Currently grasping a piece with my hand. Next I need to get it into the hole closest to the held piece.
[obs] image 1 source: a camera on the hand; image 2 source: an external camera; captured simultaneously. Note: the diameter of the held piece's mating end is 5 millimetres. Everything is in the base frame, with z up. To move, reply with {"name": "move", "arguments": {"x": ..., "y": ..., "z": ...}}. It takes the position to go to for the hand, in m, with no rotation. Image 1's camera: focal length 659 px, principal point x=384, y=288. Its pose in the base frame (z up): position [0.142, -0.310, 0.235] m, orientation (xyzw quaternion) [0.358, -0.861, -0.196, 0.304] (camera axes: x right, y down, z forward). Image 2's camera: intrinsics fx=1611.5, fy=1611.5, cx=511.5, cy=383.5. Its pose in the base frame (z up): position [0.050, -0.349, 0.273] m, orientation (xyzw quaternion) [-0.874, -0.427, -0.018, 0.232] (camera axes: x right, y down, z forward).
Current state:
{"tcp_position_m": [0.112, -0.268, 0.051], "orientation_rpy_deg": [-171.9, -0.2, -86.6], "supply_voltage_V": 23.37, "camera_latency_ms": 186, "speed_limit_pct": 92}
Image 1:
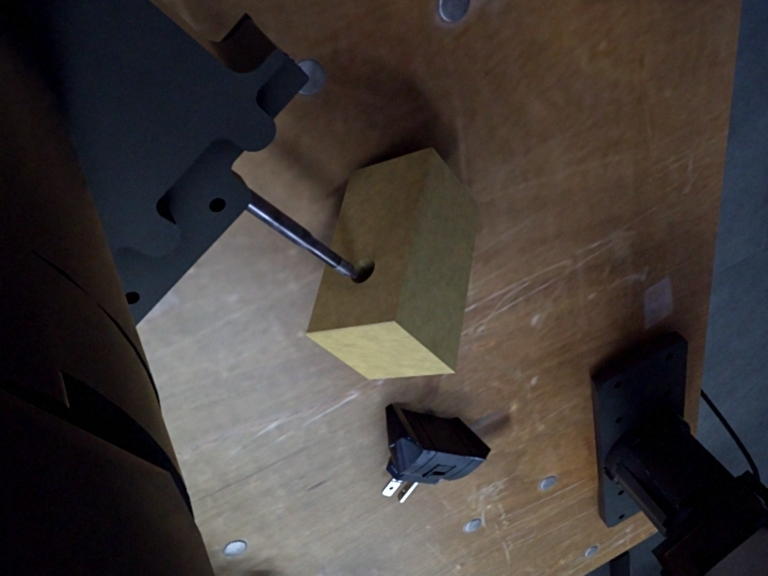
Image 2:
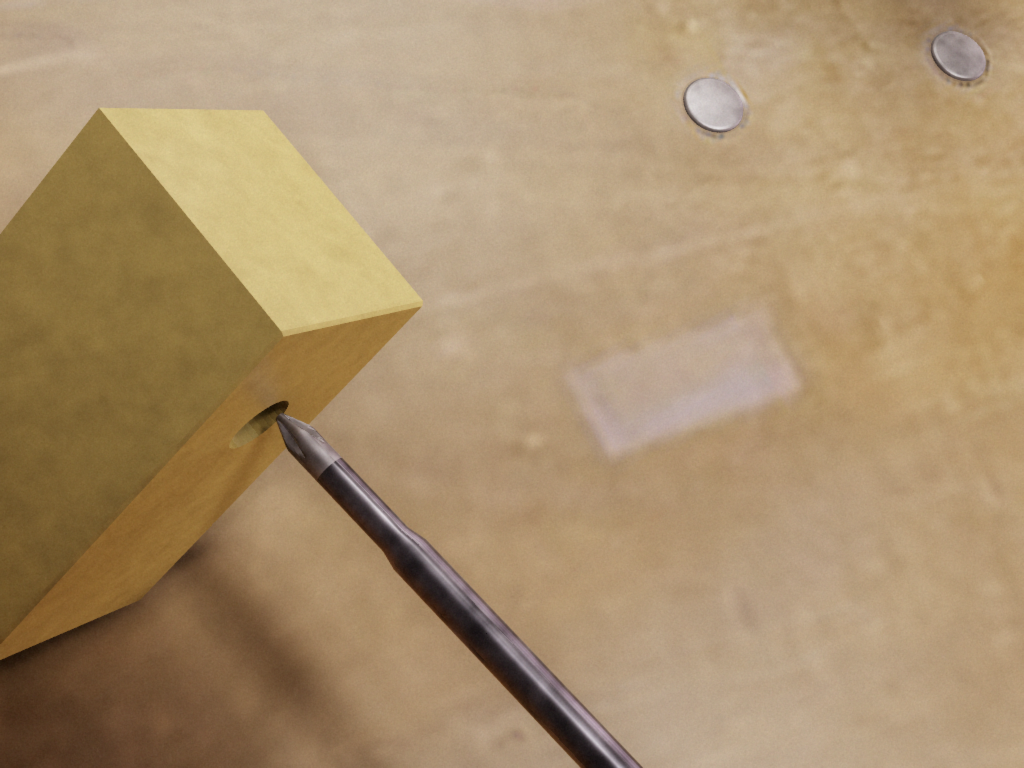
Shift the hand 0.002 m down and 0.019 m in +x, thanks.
{"name": "move", "arguments": {"x": 0.131, "y": -0.268, "z": 0.049}}

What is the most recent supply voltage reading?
23.37 V
